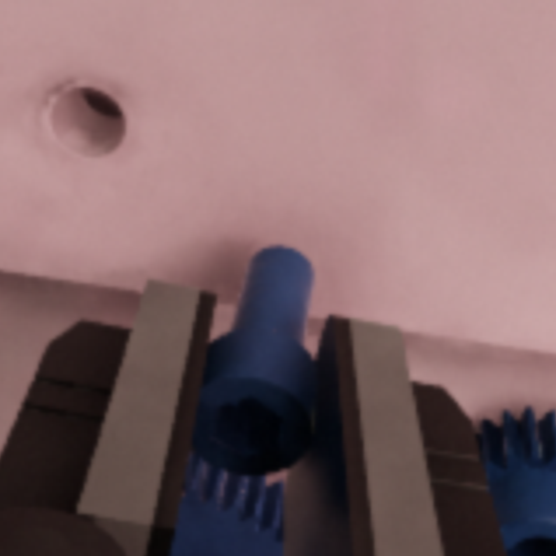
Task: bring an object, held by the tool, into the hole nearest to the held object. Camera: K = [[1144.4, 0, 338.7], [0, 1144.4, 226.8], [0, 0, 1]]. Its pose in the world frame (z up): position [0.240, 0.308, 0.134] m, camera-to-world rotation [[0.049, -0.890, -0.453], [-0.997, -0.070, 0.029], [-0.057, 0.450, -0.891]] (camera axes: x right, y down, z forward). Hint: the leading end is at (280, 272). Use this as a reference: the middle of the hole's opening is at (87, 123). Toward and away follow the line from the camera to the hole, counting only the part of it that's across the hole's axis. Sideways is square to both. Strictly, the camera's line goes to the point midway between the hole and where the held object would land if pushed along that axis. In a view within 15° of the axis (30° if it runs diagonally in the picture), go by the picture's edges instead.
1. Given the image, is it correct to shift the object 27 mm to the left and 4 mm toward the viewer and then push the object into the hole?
Not yet. Tilt the object's back end 3.9 degrees toward the viewer, pivoting on its leading end. Then make that move, and guide it straight in.

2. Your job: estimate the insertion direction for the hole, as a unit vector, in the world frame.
[0.00, 0.00, -1.00]

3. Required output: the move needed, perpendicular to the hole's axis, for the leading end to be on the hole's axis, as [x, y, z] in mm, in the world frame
[13.3, 23.4, 0.0]

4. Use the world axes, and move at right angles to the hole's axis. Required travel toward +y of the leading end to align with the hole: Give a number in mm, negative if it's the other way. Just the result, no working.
+23

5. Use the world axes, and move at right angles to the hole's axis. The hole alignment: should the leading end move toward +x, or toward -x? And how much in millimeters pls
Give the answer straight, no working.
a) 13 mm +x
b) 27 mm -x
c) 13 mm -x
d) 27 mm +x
a
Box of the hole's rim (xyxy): [51, 88, 123, 157]
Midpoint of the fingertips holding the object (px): (250, 424)
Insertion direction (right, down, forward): [0.06, -0.45, 0.89]
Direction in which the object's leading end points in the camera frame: [0.07, -0.51, 0.86]
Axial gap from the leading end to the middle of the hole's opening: 8 mm
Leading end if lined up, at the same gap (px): (68, 150)
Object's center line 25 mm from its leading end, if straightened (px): (253, 402)
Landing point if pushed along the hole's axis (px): (287, 240)
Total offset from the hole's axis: 27 mm
